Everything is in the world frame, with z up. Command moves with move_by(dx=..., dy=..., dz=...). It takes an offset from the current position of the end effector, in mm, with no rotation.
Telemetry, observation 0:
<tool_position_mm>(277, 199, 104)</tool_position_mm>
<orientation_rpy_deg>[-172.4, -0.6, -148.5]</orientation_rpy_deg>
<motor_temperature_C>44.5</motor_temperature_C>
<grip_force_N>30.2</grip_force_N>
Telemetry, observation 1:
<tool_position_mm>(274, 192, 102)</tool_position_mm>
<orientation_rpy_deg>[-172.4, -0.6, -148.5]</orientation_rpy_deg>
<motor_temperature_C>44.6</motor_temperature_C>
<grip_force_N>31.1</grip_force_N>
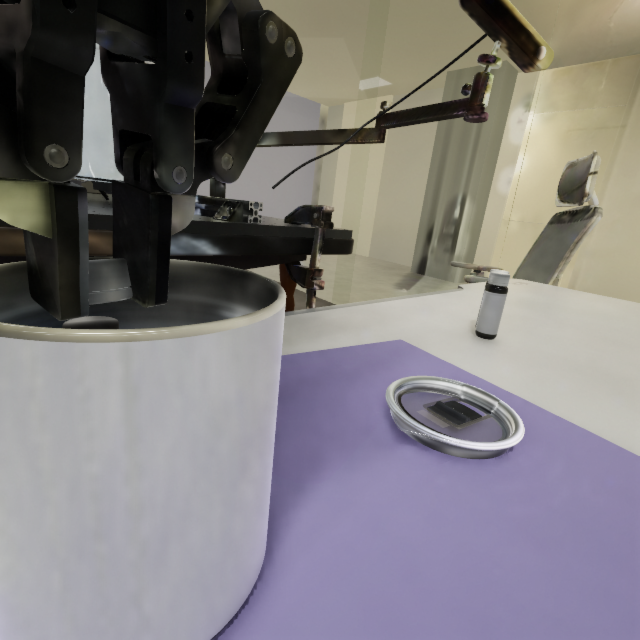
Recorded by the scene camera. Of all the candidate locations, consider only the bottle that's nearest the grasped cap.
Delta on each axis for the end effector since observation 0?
(-3, -7, -2)

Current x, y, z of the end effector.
(274, 192, 102)

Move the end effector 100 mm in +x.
move_by(dx=100, dy=0, dz=0)

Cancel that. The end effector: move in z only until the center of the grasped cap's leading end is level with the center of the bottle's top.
move_by(dx=0, dy=0, dz=-7)
